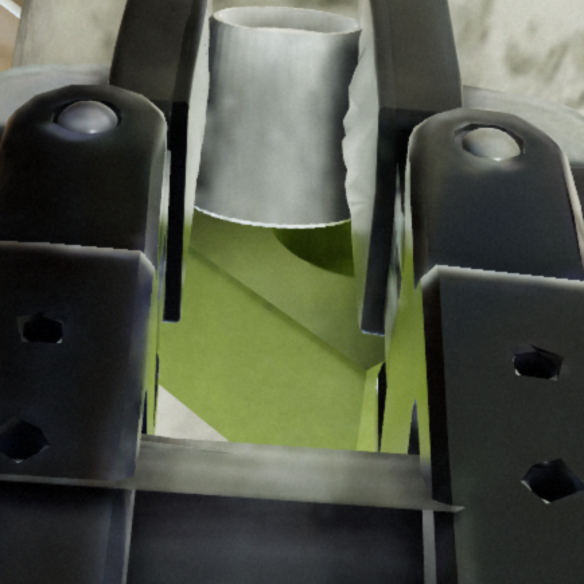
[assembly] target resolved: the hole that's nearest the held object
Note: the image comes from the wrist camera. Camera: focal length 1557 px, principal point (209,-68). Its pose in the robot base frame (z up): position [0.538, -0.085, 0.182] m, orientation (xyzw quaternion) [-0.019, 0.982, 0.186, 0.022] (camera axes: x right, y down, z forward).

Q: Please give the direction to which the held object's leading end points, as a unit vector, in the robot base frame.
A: [0.02, 0.97, 0.26]

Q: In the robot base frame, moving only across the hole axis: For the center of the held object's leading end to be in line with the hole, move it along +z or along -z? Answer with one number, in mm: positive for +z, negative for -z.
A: -10

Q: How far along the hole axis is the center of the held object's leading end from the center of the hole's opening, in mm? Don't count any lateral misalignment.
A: 8 mm

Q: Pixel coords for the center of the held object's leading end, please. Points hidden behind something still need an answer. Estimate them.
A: (274,202)

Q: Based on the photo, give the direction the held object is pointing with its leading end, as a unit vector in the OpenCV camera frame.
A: [-0.06, 0.99, 0.12]

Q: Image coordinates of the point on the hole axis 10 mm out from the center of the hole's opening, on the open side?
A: (377,141)

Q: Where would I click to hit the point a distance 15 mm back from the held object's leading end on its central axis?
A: (284,50)

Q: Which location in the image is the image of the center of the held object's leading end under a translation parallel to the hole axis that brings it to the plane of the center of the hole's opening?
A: (266,270)

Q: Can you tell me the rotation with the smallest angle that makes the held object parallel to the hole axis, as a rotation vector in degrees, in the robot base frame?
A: [-15, 1, -2]

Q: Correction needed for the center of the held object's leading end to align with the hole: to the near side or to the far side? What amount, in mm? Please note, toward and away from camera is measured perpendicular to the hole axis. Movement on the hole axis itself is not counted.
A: Far side, 11 mm

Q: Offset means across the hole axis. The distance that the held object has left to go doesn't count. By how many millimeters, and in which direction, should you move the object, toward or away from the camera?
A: 11 mm away from the camera

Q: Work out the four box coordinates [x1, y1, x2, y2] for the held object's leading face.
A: [180, 176, 367, 230]

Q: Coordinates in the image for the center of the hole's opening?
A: (366,225)

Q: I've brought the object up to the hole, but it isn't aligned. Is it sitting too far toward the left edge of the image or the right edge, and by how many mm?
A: The left edge, 9 mm

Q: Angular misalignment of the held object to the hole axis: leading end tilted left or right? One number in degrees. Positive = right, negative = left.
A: 2.7

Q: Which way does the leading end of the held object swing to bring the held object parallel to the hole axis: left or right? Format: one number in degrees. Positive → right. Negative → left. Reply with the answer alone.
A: -2.7

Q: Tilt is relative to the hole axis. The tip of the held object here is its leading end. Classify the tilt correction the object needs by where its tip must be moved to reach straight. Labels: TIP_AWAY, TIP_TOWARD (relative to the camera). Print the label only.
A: TIP_AWAY

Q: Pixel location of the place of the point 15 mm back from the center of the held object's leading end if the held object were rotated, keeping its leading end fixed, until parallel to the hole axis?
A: (288,63)
